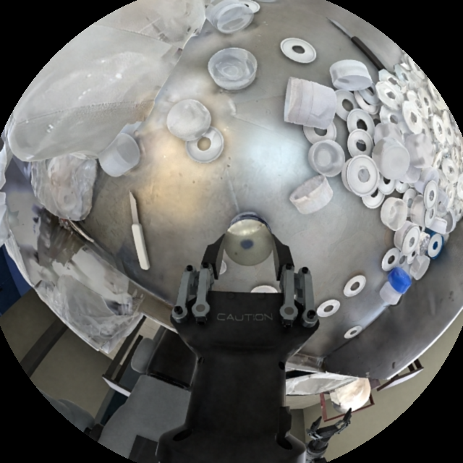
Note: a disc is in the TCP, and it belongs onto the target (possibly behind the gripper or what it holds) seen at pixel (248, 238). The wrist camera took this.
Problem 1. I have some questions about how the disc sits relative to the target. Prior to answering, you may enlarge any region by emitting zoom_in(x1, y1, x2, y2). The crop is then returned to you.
zoom_in(190, 180, 300, 290)
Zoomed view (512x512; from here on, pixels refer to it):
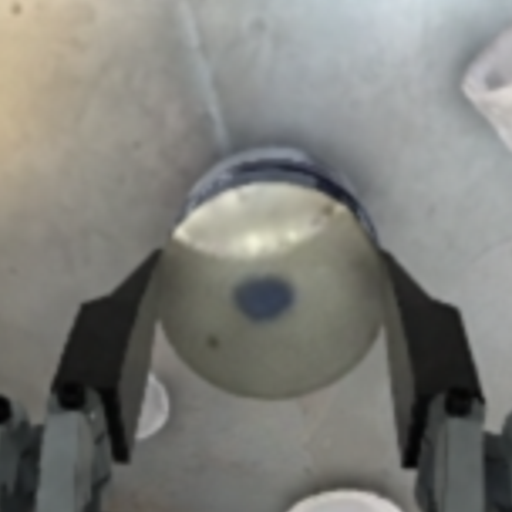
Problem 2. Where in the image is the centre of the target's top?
(273, 271)
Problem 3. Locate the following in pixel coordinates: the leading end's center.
(271, 294)
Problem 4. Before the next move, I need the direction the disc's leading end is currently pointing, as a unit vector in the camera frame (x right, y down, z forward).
[0.11, -0.31, 0.95]
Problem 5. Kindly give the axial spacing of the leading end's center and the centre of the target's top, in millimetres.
28.4 mm
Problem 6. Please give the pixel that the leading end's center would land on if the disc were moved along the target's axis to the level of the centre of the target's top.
(272, 251)
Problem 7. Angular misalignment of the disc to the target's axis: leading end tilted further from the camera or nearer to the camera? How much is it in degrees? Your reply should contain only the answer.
Further, 4°
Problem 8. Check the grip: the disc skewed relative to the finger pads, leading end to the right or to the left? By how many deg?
Can't tell exactly from this view: somewhere between 9° left and 56° right. A closer look or another angle would help.
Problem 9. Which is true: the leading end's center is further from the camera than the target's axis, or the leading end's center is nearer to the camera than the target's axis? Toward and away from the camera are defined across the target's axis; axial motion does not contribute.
Nearer
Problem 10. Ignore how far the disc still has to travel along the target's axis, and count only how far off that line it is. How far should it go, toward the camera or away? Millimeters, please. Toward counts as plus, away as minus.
-6.0 mm
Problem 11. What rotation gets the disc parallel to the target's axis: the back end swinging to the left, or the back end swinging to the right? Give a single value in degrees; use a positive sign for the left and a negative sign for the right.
0
